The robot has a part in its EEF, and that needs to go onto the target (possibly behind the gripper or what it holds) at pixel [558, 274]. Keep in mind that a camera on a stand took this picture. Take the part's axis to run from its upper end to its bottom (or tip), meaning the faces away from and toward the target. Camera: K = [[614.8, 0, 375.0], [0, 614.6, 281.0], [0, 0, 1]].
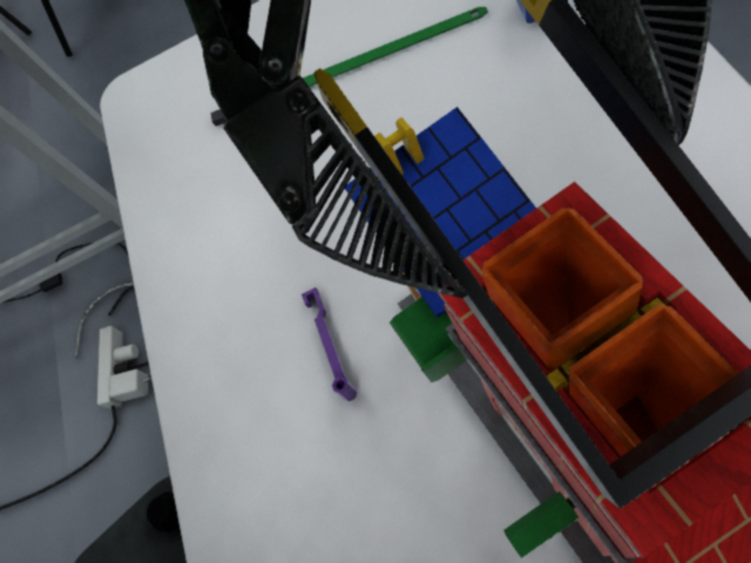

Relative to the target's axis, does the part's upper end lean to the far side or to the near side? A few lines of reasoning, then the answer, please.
Bottom at (553, 217)
10 mm back along its center line: (561, 210)
If it were straight, that would be at (552, 200)
The difference has a component of 8.9 px to the near side
At about 2.91 px/mm, that's 8.9 / 2.91 = 3.1 mm
Its upper end leans asin(3.1 / 10) = 18° that way, so its bottom points to the far side
=> near side

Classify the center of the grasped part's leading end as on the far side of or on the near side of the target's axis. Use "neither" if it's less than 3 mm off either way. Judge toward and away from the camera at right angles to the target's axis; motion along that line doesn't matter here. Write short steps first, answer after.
Bottom at (553, 217), target at (558, 274)
Gap along the axis ≈ 32.9 mm
Pushed straight on, it lands at (555, 261)
Its miss has a component of 13.4 px to the far side
Scale that way ≈ 2.53 px/mm
Offset = 13.4 / 2.53 = 5.3 mm
=> far side

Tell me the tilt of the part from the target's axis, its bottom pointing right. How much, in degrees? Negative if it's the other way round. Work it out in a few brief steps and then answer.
Bottom at (553, 217)
10 mm back along its center line: (561, 210)
If it were straight, that would be at (552, 200)
The difference has a component of 8.8 px right
At about 3.49 px/mm, that's 8.8 / 3.49 = 2.5 mm
Its upper end leans asin(2.5 / 10) = 14° that way, so its bottom points left
=> -14

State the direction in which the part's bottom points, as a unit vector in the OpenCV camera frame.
[0.04, 0.09, 0.99]
